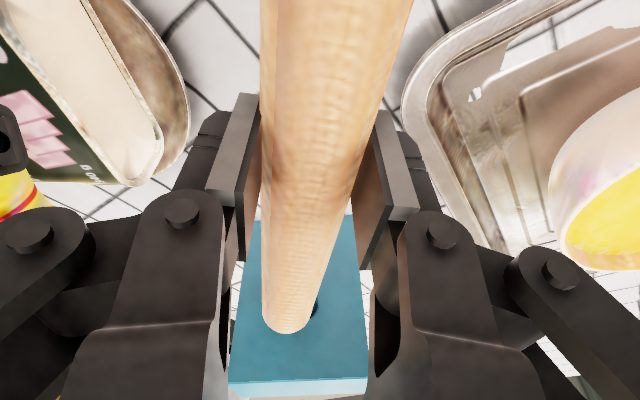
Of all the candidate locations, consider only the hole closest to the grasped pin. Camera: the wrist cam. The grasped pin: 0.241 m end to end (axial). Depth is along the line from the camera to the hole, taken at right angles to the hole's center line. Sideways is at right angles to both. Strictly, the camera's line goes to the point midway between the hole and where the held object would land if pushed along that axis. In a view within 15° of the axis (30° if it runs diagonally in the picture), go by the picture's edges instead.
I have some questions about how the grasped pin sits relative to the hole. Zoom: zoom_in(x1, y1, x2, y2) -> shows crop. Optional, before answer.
zoom_in(170, 160, 410, 400)
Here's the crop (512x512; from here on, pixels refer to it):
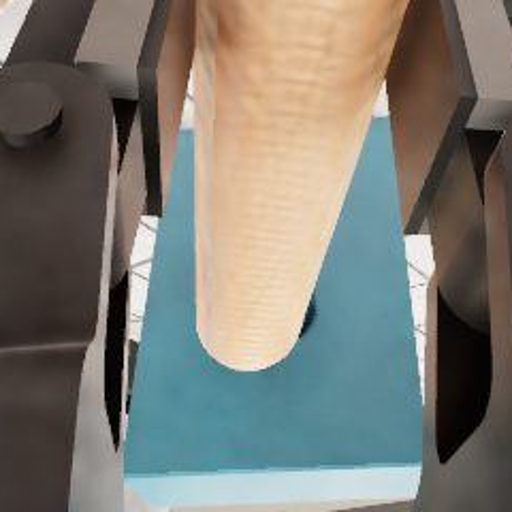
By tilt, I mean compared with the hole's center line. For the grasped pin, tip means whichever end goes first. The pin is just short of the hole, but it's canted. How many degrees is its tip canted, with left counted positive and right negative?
+11°
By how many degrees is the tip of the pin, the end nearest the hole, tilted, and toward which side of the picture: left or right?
11° to the left
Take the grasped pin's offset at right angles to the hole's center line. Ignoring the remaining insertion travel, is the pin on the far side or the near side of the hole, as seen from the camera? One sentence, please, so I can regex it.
It is on the near side.
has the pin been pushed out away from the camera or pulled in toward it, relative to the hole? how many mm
pulled in toward the camera, 14.0 mm
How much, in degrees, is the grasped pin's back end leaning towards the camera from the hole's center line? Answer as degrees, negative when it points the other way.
6
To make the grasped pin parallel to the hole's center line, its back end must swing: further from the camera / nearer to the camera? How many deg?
further, 6°
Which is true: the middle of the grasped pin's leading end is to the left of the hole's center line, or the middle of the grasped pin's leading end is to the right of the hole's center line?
left
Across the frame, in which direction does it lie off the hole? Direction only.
left
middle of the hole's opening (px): [270, 304]
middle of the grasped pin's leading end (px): [248, 322]
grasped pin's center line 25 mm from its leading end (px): [256, 280]
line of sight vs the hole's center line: 25°
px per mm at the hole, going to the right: 3.5
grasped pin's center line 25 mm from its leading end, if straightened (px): [231, 277]
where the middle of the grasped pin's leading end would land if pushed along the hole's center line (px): [263, 358]
